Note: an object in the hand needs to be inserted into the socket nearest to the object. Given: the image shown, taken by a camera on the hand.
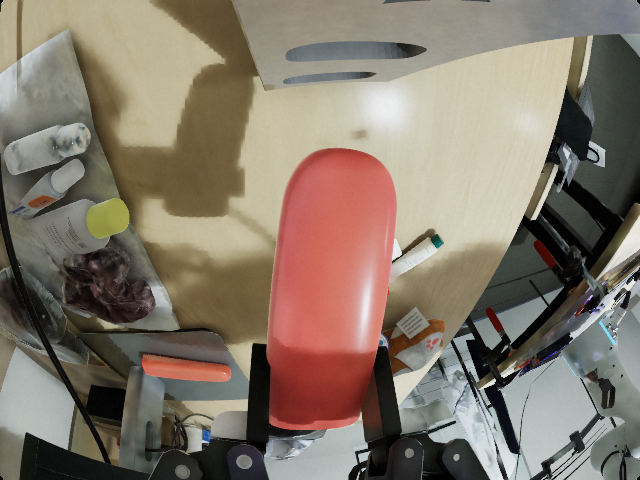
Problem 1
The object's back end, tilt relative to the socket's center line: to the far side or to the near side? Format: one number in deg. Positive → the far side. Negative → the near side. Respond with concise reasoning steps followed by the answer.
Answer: If it were straight, the object would be seen about 96° from end-on
It's seen about 87° from end-on
Its back end leans 96 - 87 = 9° to the near side, so its leading end points to the far side
Final answer: -9
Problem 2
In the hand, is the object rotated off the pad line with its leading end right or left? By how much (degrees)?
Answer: 3 degrees left
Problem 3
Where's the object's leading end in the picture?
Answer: (346, 148)
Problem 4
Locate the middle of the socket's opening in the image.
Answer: (357, 51)
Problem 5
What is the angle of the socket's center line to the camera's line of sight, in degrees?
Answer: 76
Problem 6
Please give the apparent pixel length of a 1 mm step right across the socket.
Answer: 3.5
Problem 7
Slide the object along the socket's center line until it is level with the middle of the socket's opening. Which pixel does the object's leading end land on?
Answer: (335, 53)
